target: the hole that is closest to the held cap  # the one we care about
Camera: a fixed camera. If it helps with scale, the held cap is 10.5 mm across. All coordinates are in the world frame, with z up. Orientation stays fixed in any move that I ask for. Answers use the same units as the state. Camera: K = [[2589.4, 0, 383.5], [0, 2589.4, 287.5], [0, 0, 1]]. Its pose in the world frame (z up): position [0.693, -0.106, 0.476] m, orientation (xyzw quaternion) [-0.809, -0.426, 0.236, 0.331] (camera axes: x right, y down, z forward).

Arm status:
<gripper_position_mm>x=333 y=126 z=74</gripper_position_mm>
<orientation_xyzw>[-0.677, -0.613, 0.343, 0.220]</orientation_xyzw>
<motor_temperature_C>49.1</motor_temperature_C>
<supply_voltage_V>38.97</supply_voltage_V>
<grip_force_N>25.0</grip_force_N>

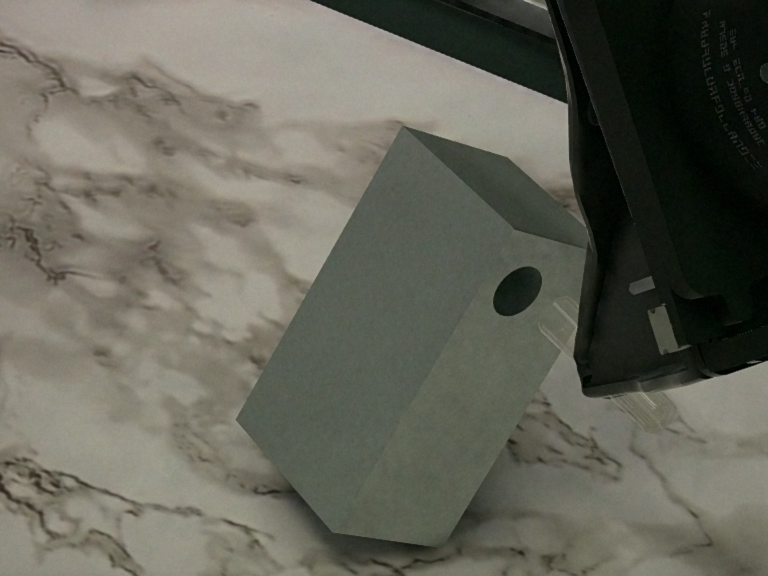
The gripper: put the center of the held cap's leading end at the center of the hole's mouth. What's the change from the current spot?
x=-9 y=-5 z=3
